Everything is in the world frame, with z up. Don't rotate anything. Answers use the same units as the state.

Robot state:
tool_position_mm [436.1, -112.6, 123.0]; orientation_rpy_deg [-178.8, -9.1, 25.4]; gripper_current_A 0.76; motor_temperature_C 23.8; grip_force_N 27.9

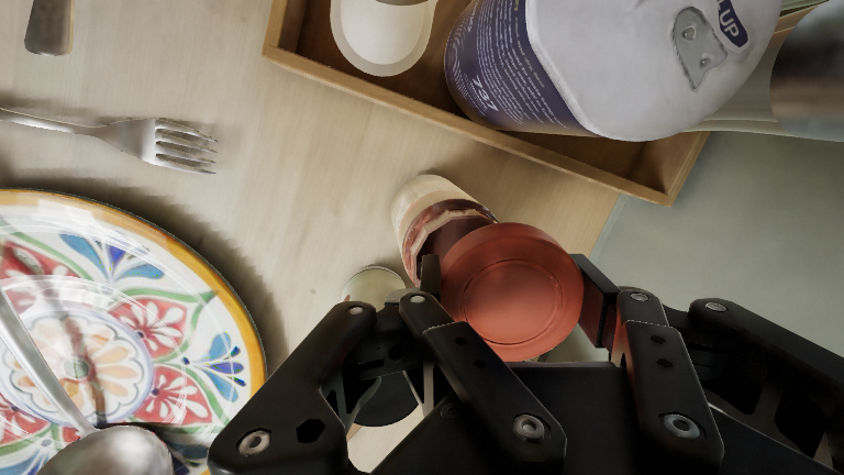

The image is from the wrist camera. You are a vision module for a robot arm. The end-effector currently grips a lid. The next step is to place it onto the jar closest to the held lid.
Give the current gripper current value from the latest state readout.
0.76 A
